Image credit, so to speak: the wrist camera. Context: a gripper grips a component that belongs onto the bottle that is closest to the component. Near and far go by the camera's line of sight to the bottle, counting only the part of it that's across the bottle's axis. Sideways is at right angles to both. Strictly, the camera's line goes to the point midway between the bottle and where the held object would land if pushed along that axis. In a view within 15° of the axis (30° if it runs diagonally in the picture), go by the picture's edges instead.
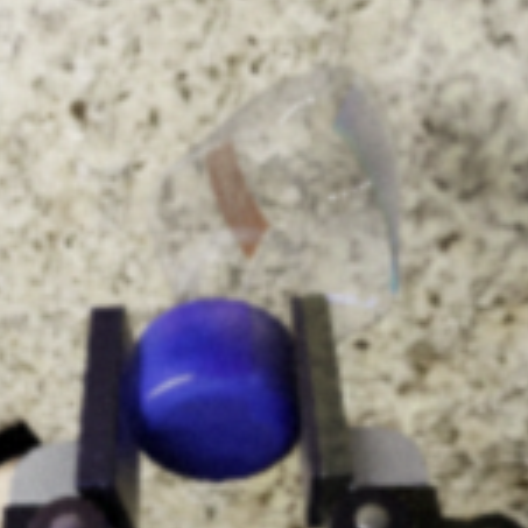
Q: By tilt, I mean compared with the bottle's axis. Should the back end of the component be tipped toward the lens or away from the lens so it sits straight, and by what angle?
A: Toward the lens, 7.3°
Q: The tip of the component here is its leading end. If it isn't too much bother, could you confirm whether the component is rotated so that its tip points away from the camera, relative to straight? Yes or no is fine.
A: No
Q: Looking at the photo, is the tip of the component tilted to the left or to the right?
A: To the left.
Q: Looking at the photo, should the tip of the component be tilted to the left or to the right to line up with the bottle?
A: To the right.
